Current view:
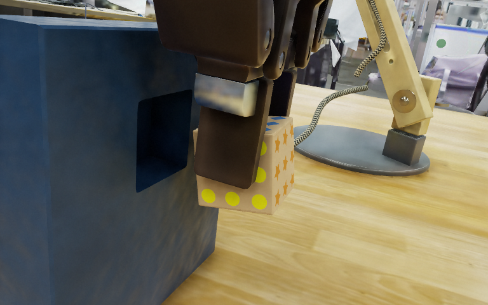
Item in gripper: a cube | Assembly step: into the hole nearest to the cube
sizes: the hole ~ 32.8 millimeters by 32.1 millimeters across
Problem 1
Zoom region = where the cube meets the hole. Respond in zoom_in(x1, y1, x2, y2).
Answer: zoom_in(80, 60, 300, 280)
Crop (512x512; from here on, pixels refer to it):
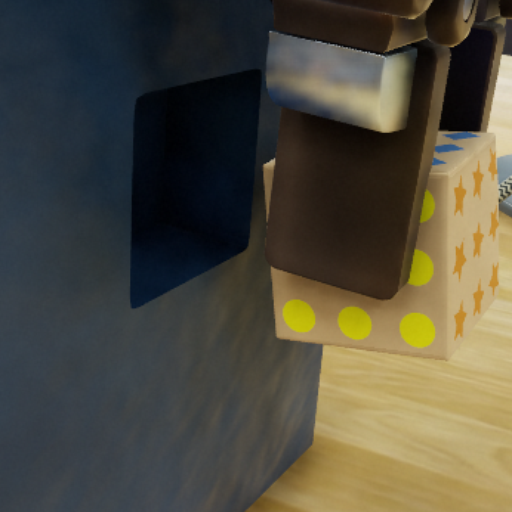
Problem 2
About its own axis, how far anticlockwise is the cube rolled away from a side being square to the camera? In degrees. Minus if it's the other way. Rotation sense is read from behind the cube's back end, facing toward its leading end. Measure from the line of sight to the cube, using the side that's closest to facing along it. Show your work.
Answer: Across its leading end, its midline runs from [299, 142] to [309, 306]
Square to the camera, that would run from [312, 141] to [297, 312]
So it's rolled about 19° anticlockwise
=> 19
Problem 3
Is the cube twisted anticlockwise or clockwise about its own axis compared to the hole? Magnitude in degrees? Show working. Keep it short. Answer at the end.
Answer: Across its leading end, its midline runs from [299, 142] to [309, 306]
Matched to the hole, that would run from [300, 141] to [309, 307]
So it's rolled about 1° anticlockwise
=> 1° anticlockwise
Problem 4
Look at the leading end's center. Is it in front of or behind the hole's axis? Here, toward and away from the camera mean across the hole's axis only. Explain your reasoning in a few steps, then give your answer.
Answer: Leading end at [305, 226], hole at [199, 182]
Gap along the axis ≈ 8.9 mm
Pushed straight in, it lands at [260, 214]
Its miss has a component of 66.7 px away from the viewer
Scale that way ≈ 3.05 px/mm
Offset = 66.7 / 3.05 = 21.9 mm
=> behind
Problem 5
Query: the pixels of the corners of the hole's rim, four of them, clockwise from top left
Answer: [134, 95], [262, 66], [248, 248], [127, 313]
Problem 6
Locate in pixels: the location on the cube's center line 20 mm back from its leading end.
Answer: [414, 235]
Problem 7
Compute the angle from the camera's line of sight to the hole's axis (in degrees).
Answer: 58
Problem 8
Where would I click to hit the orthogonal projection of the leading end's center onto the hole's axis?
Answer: [249, 195]
